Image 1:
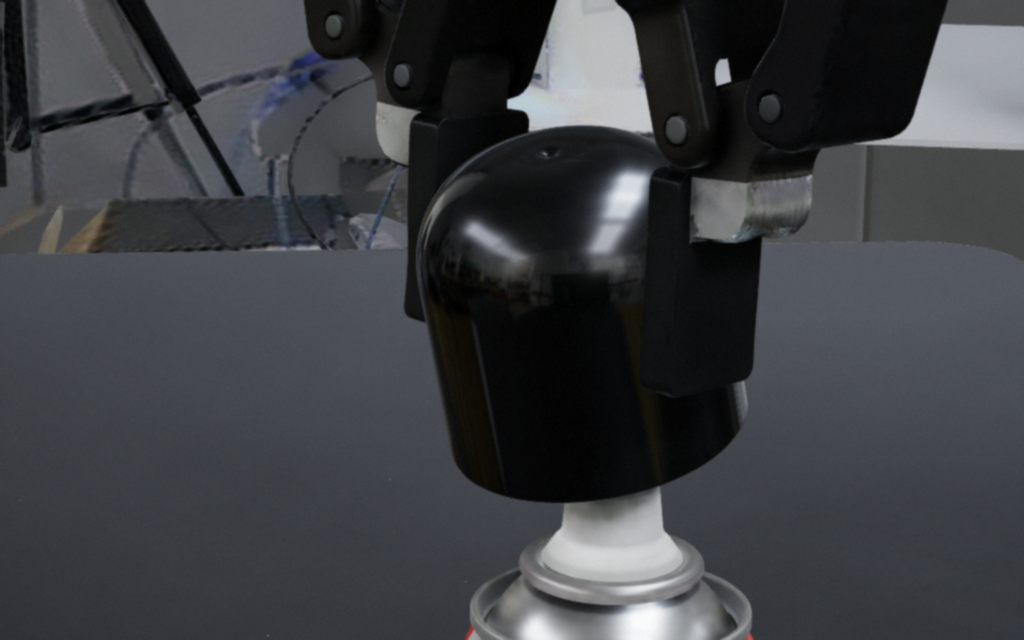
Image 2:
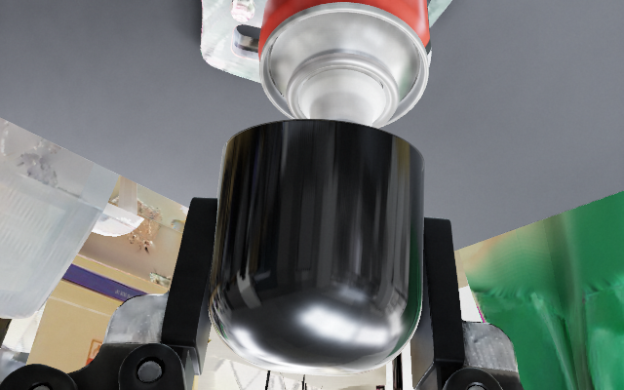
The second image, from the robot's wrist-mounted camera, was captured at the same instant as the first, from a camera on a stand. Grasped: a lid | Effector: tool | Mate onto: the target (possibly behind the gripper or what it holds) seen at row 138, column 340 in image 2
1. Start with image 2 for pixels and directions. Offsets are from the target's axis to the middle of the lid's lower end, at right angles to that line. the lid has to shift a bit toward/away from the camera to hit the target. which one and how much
away, 0.8 mm
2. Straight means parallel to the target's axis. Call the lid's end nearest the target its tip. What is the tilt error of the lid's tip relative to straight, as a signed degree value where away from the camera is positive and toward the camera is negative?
-15.0°
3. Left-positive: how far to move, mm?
-4.2 mm
